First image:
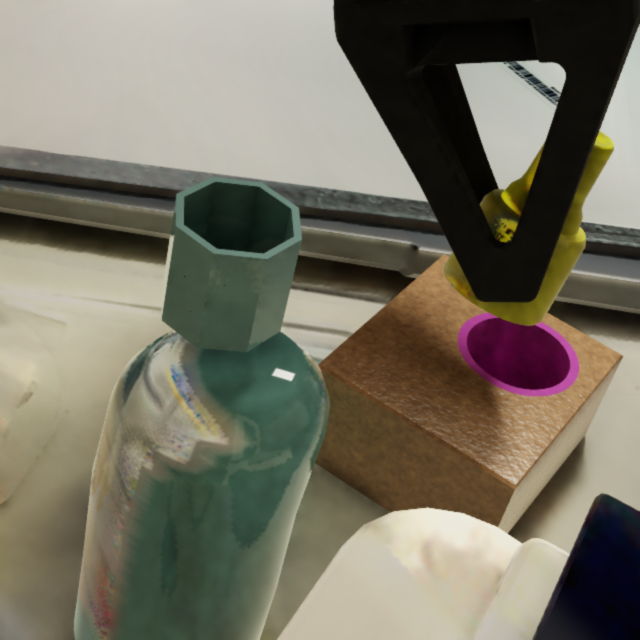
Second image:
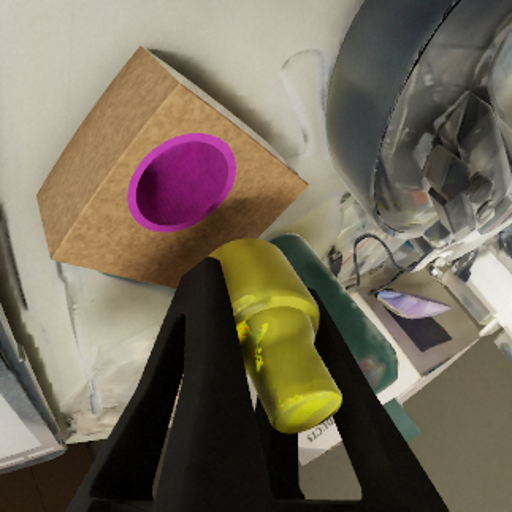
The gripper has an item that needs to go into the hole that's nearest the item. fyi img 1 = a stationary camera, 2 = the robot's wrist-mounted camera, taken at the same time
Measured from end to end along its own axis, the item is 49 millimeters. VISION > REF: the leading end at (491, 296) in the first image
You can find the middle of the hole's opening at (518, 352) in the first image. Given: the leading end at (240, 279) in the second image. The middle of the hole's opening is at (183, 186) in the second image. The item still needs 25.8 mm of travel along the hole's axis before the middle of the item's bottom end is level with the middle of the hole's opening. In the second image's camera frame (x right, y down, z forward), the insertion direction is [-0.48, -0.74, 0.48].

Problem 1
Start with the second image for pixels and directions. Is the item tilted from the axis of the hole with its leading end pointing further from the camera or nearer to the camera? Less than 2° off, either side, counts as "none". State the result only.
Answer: further

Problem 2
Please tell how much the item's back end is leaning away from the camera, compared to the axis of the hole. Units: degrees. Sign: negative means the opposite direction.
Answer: -20.5
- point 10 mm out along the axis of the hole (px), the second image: (197, 207)
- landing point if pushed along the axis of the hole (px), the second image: (202, 222)
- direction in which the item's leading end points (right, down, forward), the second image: [-0.29, -0.59, 0.76]
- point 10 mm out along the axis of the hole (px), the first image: (529, 326)
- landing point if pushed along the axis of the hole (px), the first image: (465, 366)

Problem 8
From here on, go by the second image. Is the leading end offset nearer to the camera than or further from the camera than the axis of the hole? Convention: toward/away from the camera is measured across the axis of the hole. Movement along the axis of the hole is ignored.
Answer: further

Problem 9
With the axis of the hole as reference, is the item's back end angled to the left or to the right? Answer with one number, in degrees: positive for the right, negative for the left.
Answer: -4.1

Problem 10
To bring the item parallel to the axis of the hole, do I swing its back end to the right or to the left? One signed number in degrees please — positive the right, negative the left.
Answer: +4.1
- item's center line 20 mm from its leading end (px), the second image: (262, 325)

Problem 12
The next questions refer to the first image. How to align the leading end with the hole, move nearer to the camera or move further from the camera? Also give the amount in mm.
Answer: 14.3 mm further
